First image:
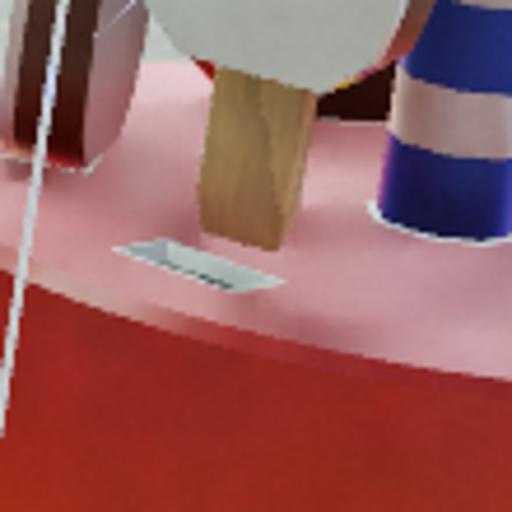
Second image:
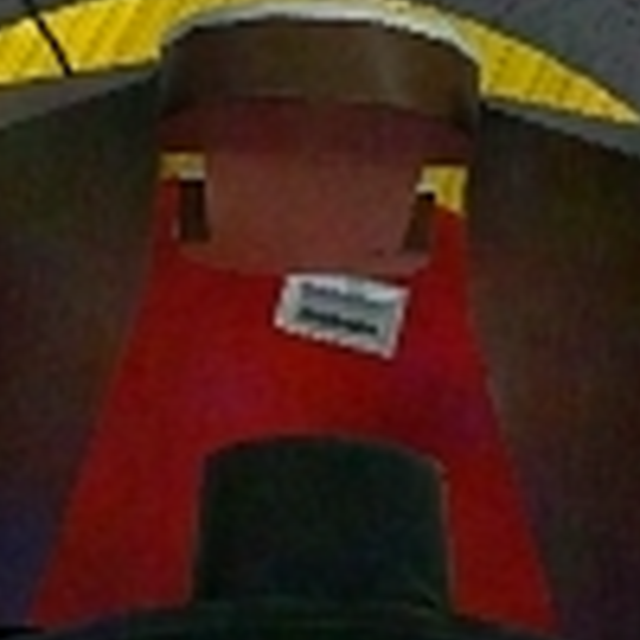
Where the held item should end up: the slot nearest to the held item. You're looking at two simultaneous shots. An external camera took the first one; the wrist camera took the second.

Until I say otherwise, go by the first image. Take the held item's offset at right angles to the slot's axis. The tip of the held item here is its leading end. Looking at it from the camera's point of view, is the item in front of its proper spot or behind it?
front
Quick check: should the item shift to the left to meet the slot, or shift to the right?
It should shift to the left.
